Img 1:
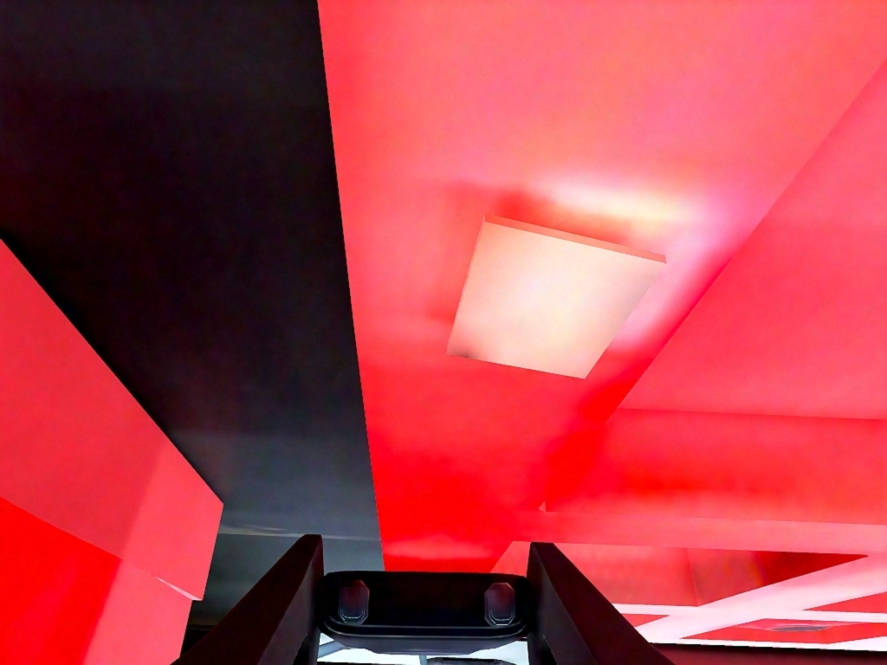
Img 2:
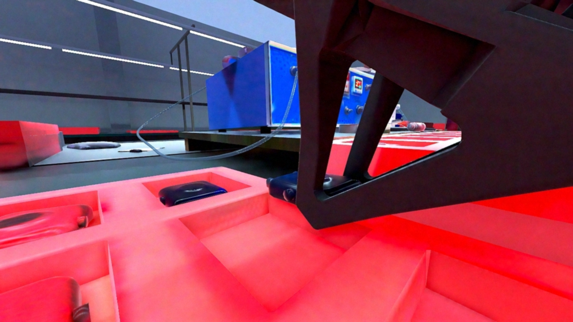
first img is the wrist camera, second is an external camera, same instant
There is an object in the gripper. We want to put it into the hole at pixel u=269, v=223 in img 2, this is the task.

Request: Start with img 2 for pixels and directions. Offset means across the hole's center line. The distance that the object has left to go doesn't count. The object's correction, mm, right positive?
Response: -20 mm
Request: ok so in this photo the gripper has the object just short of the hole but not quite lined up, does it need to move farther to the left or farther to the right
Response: farther to the left
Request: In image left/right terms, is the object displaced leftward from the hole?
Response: No
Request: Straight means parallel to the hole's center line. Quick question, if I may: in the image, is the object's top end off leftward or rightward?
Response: It is off 1.6° leftward.
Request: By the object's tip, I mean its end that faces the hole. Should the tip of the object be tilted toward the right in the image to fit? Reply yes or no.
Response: no
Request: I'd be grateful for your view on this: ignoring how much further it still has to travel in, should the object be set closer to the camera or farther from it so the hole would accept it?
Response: closer
